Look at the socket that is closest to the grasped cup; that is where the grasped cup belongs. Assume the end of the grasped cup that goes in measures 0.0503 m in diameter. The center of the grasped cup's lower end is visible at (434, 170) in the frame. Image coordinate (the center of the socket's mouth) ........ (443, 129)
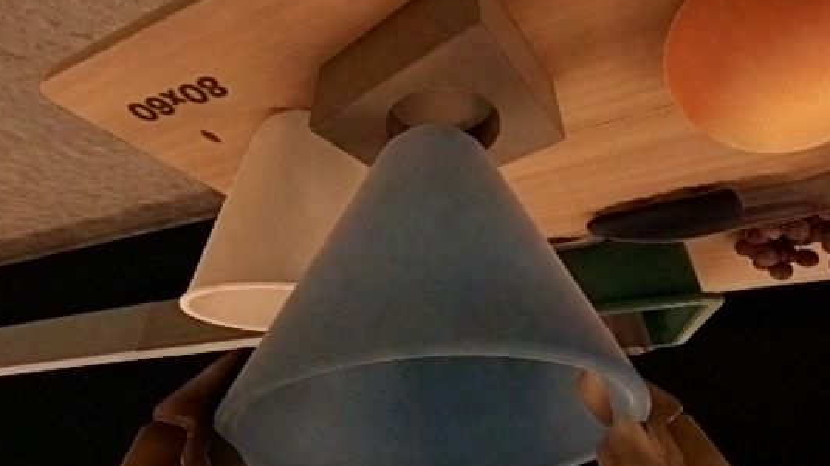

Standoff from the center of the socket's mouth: 30 mm
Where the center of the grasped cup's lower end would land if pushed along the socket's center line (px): (433, 111)
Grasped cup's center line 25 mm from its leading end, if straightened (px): (435, 230)
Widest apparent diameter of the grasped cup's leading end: 110 px
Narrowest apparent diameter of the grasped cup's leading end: 88 px
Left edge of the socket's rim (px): (385, 130)

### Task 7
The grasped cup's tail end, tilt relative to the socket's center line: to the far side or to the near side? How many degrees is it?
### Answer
18° to the near side

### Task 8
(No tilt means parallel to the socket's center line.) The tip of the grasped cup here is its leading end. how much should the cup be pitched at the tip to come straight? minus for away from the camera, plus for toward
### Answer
+18°
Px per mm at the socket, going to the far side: 1.5

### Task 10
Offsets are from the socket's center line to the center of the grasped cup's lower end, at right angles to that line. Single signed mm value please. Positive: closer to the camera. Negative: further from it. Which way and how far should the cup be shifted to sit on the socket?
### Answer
-12
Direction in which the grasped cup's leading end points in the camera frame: [-0.06, -0.69, 0.73]
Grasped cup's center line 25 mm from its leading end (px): (435, 216)
